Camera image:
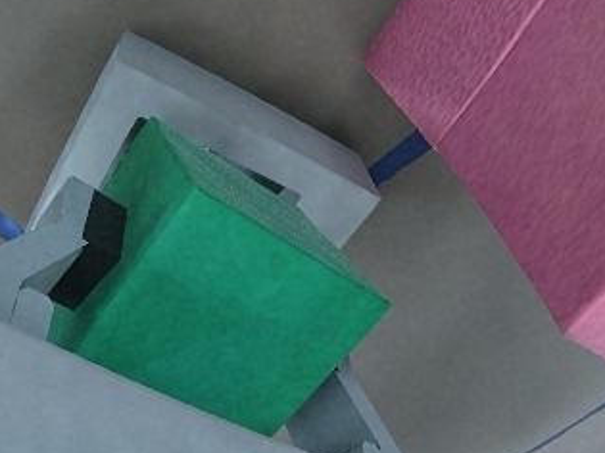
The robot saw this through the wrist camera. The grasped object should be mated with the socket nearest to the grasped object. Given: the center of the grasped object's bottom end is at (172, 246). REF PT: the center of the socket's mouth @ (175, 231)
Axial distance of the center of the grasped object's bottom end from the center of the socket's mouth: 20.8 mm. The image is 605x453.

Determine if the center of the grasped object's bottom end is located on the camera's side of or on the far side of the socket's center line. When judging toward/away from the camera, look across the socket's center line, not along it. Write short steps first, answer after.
Leading end at (172, 246), socket at (175, 231)
Gap along the axis ≈ 20.8 mm
Pushed straight in, it lands at (173, 202)
Its miss has a component of 29.1 px towards the camera
Scale that way ≈ 2.88 px/mm
Offset = 29.1 / 2.88 = 10.1 mm
So: Camera's side
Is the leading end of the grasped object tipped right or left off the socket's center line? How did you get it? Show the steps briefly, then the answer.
Leading end at (172, 246)
50 mm back along its center line: (209, 362)
If it were straight, that would be at (171, 404)
The difference has a component of 37.6 px right
At about 5.4 px/mm, that's 37.6 / 5.4 = 7.0 mm
Its tail end leans asin(7.0 / 50) = 8° that way, so its leading end points left
So: Left
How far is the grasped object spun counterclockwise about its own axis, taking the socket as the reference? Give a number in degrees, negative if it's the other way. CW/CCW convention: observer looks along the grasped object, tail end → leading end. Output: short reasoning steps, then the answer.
Across its leading end, its midline runs from (119, 321) to (231, 164)
Matched to the socket, that would run from (128, 326) to (221, 158)
So it's rolled about 7° clockwise
So: -7
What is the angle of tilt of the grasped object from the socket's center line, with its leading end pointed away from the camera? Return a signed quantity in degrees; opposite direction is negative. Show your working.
Leading end at (172, 246)
50 mm back along its center line: (209, 362)
If it were straight, that would be at (171, 404)
The difference has a component of 35.6 px towards the camera
At about 3.4 px/mm, that's 35.6 / 3.4 = 10.5 mm
Its tail end leans asin(10.5 / 50) = 12° that way, so its leading end points away from the camera
So: 12
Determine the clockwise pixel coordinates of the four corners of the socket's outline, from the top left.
(138, 114), (302, 195), (203, 322), (57, 263)
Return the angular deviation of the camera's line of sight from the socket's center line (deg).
36 deg
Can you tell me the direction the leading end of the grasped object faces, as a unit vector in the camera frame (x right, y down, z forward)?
[-0.15, -0.37, 0.92]
